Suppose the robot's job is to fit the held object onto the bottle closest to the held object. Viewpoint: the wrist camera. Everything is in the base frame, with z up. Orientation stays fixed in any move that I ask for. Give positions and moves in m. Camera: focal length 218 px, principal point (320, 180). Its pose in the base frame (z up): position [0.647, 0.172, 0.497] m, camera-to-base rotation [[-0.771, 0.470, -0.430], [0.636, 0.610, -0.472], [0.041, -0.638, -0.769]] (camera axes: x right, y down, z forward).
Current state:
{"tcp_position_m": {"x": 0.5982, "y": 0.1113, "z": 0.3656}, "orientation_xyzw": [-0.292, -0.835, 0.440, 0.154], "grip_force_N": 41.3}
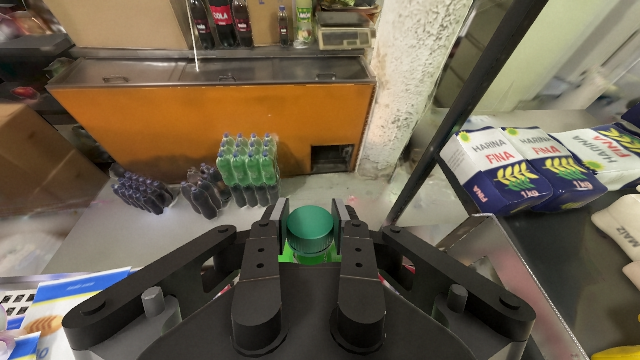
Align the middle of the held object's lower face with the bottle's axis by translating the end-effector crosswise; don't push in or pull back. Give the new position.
{"x": 0.6001, "y": 0.1146, "z": 0.3656}
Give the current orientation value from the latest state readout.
[-0.292, -0.835, 0.440, 0.154]
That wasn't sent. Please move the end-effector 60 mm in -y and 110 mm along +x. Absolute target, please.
{"x": 0.7082, "y": 0.0513, "z": 0.3656}
